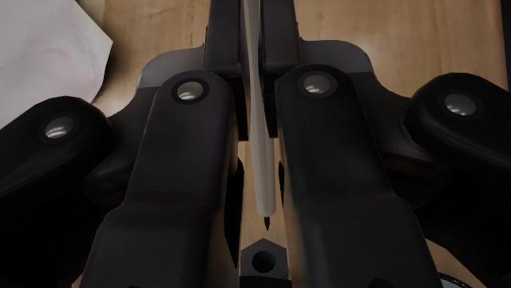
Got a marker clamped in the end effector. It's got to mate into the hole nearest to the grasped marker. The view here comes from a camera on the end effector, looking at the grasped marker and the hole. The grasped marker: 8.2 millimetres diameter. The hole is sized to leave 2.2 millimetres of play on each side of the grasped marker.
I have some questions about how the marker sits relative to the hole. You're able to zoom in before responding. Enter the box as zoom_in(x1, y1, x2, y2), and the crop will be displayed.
zoom_in(200, 158, 330, 288)
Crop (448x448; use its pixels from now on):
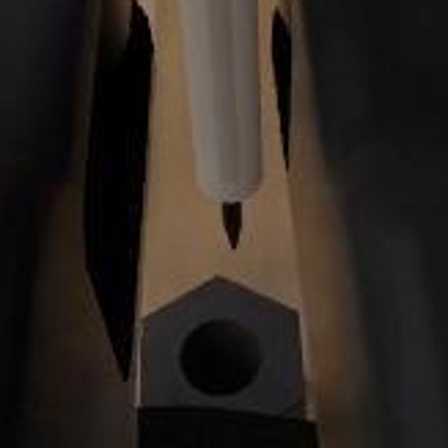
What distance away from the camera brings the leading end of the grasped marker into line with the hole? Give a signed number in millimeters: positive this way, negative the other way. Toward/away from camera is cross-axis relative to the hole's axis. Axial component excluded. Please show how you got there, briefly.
Leading end at [234, 247], hole at [220, 356]
Gap along the axis ≈ 32.7 mm
Pushed straight in, it lands at [246, 367]
Its miss has a component of 13.4 px nearer to the camera
Scale that way ≈ 6.21 px/mm
Offset = 13.4 / 6.21 = 2.2 mm
Answer: 2.2
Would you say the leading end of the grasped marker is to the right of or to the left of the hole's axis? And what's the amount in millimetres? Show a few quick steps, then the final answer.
Leading end at [234, 247], hole at [220, 356]
Gap along the axis ≈ 32.7 mm
Pushed straight in, it lands at [246, 367]
Its miss has a component of 24.3 px to the right
Scale that way ≈ 6.56 px/mm
Offset = 24.3 / 6.56 = 3.7 mm
Answer: right, 3.7 mm
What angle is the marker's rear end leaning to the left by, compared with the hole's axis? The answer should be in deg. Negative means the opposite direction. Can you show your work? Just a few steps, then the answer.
Leading end at [234, 247]
30 mm back along its center line: [225, 101]
If it were straight, that would be at [219, 102]
The difference has a component of 5.2 px to the right
At about 8.7 px/mm, that's 5.2 / 8.7 = 0.6 mm
Its rear end leans asin(0.6 / 30) = 1° that way, so its leading end points to the left
Answer: -1
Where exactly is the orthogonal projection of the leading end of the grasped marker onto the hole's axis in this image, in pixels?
[205, 236]
